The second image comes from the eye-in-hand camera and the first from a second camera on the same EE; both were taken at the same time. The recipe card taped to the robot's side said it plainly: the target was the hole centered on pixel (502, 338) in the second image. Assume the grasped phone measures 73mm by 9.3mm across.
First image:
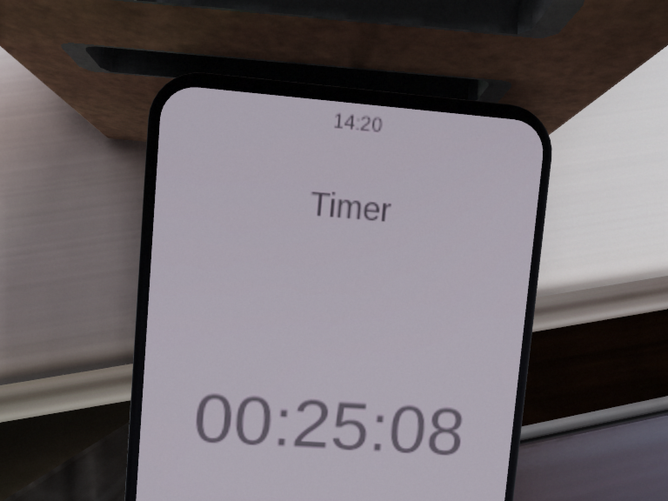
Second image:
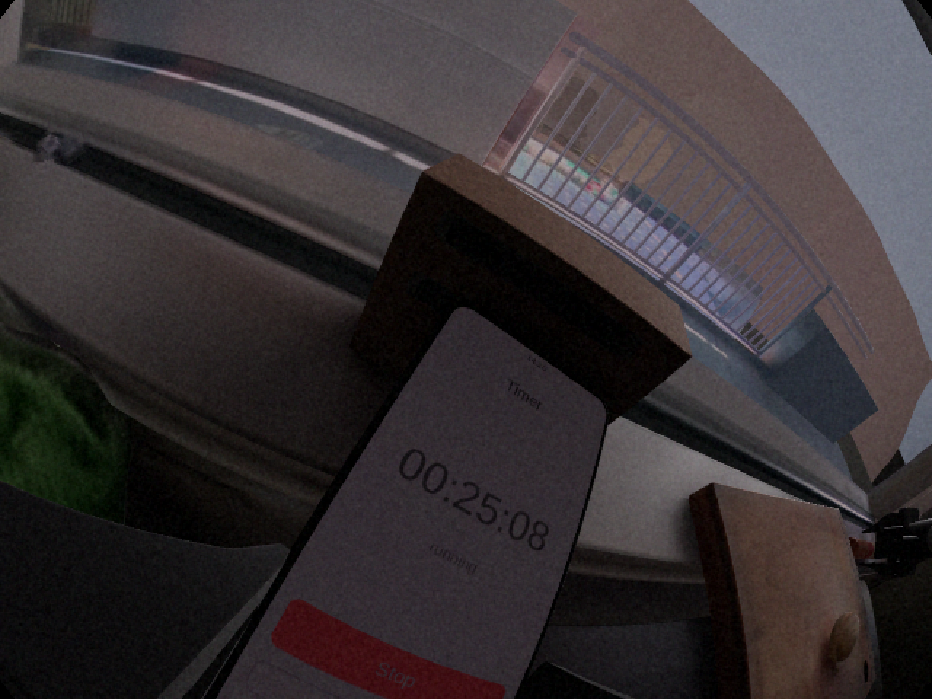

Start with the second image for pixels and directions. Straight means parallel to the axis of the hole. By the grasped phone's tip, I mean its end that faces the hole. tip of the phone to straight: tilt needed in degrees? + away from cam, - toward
+10°
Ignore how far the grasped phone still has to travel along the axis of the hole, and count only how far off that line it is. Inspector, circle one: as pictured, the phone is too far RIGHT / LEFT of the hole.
Right
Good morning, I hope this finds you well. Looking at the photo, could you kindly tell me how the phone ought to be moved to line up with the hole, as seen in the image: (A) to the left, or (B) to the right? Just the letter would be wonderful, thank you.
A
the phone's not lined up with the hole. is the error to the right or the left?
to the right
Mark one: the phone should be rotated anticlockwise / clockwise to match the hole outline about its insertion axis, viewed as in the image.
anticlockwise
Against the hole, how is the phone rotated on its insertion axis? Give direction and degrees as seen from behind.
Clockwise 3°
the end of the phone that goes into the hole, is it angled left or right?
right
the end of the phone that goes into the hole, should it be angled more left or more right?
left
